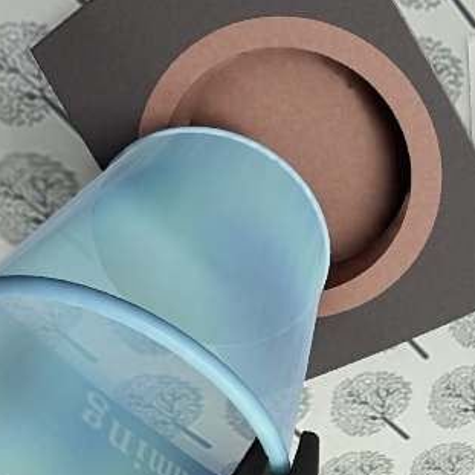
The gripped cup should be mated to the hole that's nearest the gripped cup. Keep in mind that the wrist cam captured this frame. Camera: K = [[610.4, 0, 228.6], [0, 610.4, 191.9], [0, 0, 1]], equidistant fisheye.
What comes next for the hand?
Swing the gripped cup's back end 3.0° to the left and 6.8° toward the top of the picture, pivoting on its leading end. Move the gripped cup 23.1 mm to the right and 22.6 mm toward the top of the picture. Then push it straight in.

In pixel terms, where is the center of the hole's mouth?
(281, 177)

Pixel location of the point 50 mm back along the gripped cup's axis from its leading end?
(155, 330)

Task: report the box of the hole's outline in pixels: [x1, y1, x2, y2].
[162, 47, 411, 294]

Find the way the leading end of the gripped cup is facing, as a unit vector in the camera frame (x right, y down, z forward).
[0.24, -0.40, 0.88]

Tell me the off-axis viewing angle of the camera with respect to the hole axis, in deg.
20.1°

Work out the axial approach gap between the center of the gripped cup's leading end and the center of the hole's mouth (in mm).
11.3 mm

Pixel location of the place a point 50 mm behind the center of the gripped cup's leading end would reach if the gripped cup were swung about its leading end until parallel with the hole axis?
(145, 311)

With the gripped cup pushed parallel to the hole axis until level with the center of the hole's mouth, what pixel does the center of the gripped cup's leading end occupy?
(216, 232)
